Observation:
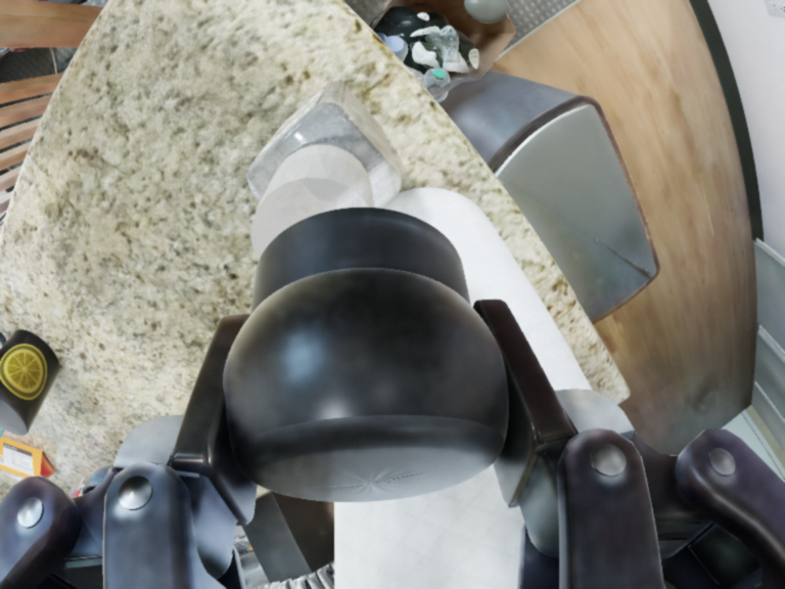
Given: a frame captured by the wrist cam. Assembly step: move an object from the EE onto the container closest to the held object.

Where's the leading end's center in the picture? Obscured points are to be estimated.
x=359, y=290
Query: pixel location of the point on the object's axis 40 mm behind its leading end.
x=369, y=465
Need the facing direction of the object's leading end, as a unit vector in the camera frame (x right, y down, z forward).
[-0.09, -0.76, 0.64]
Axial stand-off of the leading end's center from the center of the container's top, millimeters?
41 mm
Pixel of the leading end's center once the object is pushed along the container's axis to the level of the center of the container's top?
x=355, y=216
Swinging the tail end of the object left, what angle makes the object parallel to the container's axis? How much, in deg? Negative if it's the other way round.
1
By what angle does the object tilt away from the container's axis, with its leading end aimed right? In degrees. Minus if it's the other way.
-1
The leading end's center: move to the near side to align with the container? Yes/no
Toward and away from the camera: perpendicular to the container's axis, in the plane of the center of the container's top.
No
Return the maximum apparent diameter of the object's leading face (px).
209 px
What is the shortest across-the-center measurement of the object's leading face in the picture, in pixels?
140 px
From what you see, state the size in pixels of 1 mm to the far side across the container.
2.7
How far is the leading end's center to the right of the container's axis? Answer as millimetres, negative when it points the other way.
13
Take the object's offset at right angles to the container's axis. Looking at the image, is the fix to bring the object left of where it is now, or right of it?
The fix is to bring it left.
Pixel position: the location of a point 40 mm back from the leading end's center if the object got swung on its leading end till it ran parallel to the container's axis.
x=369, y=440
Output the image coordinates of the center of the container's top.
x=313, y=238
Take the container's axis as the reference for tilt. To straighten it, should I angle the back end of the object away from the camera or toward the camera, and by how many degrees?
Toward the camera, 14 degrees
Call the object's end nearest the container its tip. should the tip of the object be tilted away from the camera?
yes
